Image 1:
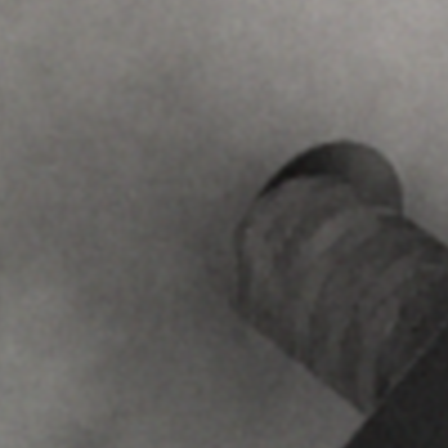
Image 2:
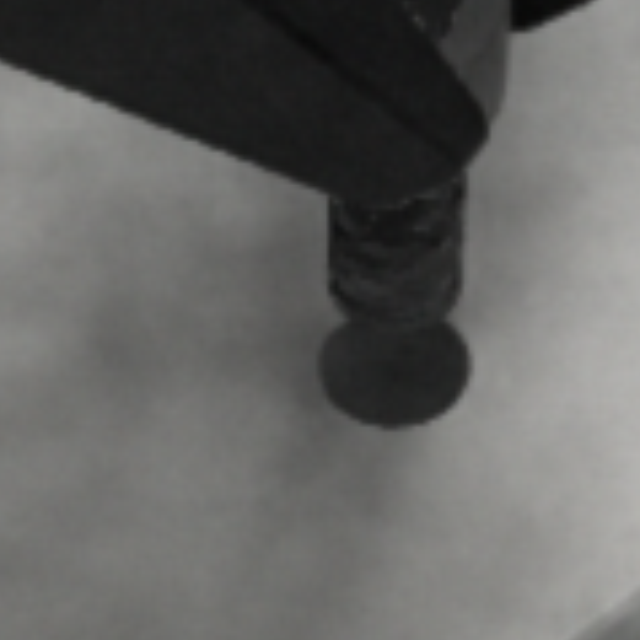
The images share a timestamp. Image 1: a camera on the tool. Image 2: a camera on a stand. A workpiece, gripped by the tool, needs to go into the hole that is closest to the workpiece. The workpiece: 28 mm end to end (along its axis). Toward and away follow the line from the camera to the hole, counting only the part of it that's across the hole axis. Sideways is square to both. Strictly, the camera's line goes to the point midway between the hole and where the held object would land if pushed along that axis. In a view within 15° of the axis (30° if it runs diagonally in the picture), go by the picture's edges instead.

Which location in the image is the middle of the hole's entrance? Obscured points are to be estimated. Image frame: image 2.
(394,365)
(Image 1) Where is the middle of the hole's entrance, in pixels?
(325,228)
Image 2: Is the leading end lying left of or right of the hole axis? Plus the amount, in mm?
Right, 0.2 mm
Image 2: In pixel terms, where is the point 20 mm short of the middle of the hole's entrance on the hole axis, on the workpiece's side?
(386,161)
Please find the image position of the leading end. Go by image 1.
(297,249)
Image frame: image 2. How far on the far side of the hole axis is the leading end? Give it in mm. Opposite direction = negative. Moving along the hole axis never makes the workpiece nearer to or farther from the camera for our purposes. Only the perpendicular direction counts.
3.7
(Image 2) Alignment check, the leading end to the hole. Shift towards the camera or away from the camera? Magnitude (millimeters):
Towards, 3.7 mm
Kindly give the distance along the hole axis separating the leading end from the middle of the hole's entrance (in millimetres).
3.3 mm
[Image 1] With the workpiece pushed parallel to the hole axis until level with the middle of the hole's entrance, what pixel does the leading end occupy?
(264,221)
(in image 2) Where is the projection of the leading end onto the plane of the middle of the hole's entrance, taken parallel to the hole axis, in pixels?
(396,316)
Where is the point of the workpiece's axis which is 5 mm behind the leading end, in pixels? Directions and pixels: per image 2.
(396,234)
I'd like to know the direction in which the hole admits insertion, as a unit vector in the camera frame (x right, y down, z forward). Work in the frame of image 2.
[-0.01, 0.59, 0.81]
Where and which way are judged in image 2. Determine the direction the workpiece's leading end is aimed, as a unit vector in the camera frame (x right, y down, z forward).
[-0.04, 0.56, 0.83]
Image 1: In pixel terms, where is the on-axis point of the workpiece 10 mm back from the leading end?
(415,335)
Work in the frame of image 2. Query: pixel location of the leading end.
(395,283)
